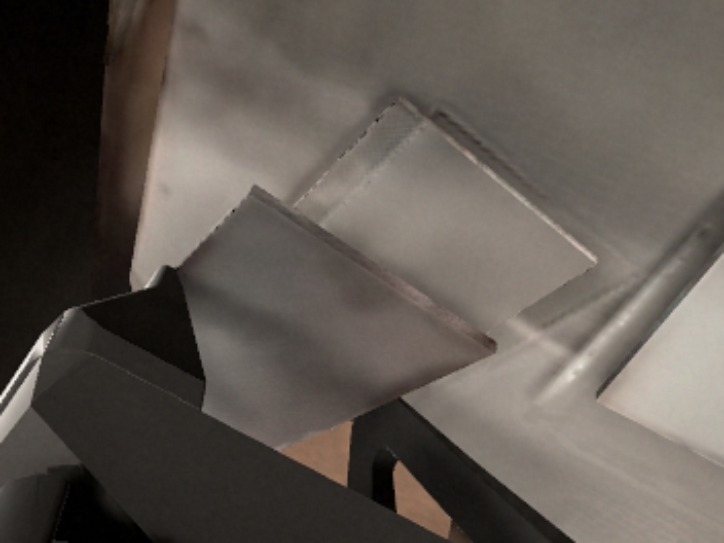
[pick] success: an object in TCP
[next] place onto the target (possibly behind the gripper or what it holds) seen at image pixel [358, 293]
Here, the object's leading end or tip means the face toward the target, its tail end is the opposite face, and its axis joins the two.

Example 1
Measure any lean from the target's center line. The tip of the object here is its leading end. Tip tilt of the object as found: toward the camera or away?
As found, the tip is tilted 8° toward the camera.
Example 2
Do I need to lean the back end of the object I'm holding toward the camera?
Yes.
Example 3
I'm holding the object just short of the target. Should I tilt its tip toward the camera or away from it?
Away from the camera.
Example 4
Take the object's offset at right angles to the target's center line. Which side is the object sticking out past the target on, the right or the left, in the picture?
left
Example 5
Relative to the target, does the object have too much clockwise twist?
Yes.
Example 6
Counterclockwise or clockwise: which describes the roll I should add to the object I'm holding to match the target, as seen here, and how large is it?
Counterclockwise, 2°.
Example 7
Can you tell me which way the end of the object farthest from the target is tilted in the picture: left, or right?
Right
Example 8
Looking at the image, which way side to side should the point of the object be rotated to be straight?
Right
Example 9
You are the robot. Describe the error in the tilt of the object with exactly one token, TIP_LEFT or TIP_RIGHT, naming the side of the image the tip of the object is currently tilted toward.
TIP_LEFT
